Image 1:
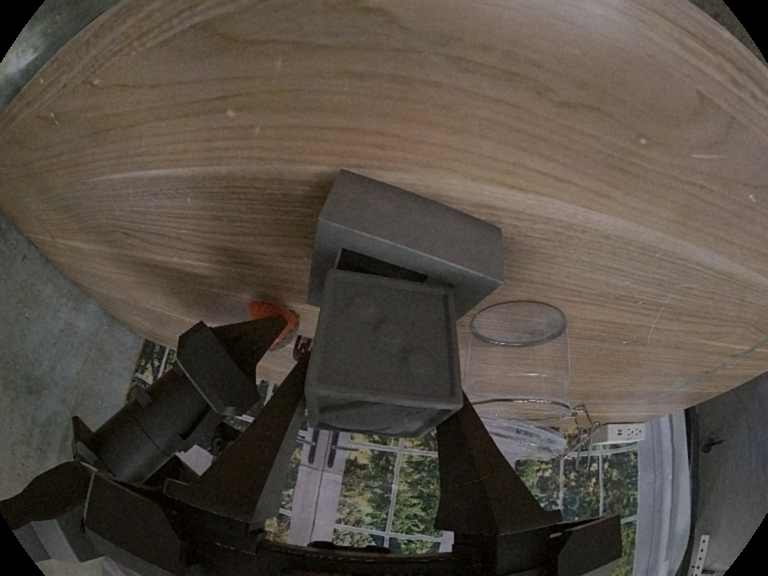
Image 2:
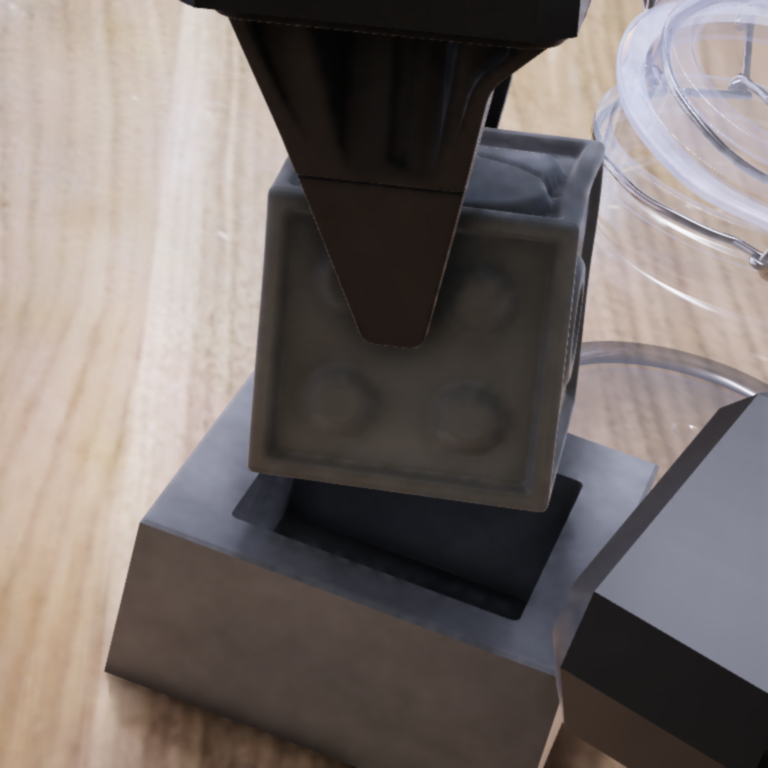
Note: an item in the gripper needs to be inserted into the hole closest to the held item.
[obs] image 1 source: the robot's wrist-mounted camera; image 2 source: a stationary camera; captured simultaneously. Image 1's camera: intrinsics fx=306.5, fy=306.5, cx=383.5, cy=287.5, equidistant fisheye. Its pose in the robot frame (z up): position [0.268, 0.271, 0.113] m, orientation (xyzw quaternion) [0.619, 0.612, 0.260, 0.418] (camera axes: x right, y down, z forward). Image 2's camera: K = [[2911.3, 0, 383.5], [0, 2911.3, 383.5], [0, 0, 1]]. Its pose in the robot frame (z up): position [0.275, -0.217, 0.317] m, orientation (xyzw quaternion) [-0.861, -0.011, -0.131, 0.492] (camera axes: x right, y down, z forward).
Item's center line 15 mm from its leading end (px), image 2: [423, 365]
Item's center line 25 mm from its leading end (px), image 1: [378, 358]

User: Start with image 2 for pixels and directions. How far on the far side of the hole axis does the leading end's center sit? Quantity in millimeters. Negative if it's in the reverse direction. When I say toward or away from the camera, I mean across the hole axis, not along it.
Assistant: 1

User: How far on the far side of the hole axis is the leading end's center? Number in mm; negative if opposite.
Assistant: 1

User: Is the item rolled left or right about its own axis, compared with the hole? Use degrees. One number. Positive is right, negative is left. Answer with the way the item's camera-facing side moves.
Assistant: 6.1

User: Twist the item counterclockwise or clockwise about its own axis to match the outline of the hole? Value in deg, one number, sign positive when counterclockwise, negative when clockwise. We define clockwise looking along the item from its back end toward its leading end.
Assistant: -6.1
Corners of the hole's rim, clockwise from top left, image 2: [319, 387], [584, 483], [518, 622], [229, 515]
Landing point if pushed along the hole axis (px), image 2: [401, 492]
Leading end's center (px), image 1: [380, 313]

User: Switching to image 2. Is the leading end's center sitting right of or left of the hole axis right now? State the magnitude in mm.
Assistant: 3 mm left

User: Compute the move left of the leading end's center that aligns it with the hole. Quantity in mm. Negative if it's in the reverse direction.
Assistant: -3
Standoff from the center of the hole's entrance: 12 mm
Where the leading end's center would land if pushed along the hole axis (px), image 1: [385, 292]
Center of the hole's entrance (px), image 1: [382, 294]
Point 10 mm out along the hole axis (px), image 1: [379, 311]

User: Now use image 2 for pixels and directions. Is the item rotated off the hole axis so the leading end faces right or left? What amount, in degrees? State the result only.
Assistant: 9.8 deg right

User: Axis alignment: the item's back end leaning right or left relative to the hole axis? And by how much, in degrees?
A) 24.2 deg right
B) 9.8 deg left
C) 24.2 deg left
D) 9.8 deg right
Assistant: B

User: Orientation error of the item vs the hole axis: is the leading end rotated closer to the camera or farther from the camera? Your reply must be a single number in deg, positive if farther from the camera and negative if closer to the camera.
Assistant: -7.1

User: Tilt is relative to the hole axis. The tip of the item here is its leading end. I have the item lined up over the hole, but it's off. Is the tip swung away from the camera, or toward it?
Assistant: Toward the camera.
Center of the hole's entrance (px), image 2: [413, 498]
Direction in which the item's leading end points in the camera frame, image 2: [-0.09, 0.93, 0.36]
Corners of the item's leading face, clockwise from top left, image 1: [328, 266], [452, 286], [418, 346], [323, 333]
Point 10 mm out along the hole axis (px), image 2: [426, 454]
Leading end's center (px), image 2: [416, 439]

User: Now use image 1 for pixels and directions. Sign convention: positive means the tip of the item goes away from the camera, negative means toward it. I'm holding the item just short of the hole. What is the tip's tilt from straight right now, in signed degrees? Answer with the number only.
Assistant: 9.6

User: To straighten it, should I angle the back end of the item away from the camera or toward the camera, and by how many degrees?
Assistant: Away from the camera, 9.6 degrees
